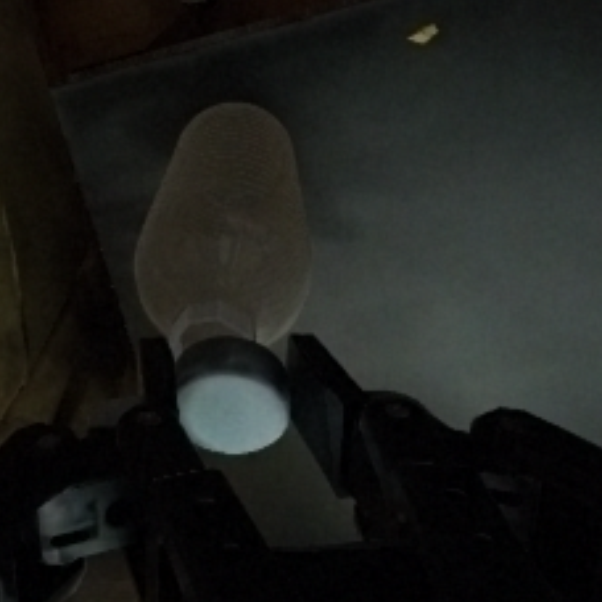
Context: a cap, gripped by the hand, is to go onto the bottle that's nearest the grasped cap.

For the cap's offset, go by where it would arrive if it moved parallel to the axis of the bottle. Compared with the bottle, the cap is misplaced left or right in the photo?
Right
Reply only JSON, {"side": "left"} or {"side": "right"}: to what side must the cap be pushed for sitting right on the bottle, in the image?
{"side": "left"}
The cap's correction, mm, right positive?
-5.4 mm
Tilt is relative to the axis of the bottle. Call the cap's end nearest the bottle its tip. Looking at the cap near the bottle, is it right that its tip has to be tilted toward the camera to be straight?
No
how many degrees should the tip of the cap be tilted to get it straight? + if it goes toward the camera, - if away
-8.6°
